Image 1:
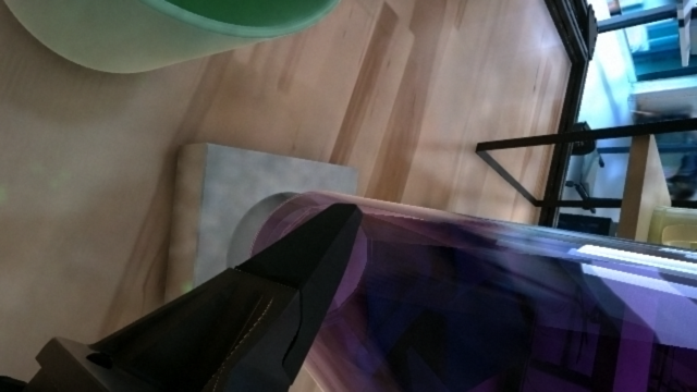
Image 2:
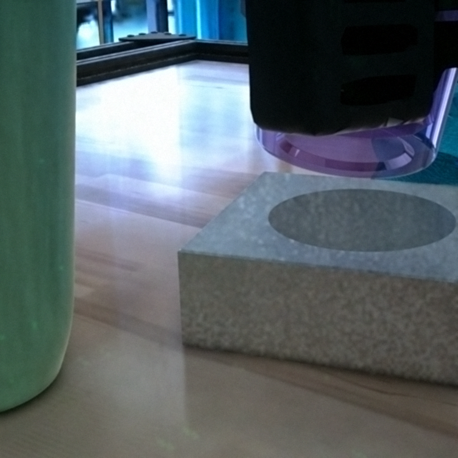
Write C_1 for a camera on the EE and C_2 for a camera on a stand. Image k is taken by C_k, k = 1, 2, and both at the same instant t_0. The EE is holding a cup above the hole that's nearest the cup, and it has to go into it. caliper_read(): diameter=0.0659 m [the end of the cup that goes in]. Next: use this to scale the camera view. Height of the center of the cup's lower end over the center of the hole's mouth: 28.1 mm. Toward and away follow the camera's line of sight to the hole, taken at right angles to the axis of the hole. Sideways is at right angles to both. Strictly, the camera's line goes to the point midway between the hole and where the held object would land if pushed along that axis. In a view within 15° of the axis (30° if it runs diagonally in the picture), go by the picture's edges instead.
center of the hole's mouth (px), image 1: [286, 254]
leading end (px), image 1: [309, 255]
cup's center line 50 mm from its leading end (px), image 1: [384, 299]
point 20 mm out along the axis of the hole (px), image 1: [309, 262]
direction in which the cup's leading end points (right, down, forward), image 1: [-0.61, -0.19, 0.77]
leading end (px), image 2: [344, 144]
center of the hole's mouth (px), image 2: [360, 217]
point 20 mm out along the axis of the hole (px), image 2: [362, 163]
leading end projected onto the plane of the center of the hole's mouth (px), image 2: [342, 221]
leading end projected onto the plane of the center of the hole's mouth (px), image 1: [277, 245]
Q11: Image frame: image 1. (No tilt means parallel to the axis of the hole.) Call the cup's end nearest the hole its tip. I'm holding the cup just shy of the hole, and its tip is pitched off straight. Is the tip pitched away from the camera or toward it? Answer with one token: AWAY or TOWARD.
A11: AWAY
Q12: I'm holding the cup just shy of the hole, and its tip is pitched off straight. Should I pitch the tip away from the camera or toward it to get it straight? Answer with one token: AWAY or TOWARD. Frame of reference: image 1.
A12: TOWARD
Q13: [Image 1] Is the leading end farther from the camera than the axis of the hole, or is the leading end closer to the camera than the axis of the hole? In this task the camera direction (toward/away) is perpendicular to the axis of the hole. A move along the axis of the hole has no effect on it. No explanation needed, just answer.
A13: closer
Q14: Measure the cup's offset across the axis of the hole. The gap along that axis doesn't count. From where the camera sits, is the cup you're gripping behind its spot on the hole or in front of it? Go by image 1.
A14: In front
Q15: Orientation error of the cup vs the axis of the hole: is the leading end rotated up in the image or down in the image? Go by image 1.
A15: up
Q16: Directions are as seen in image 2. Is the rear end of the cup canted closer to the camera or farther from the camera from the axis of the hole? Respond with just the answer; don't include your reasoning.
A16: closer
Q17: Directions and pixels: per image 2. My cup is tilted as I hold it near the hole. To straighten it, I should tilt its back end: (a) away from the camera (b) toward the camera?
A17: a
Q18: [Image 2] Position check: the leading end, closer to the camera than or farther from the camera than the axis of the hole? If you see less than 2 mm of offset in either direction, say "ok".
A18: closer
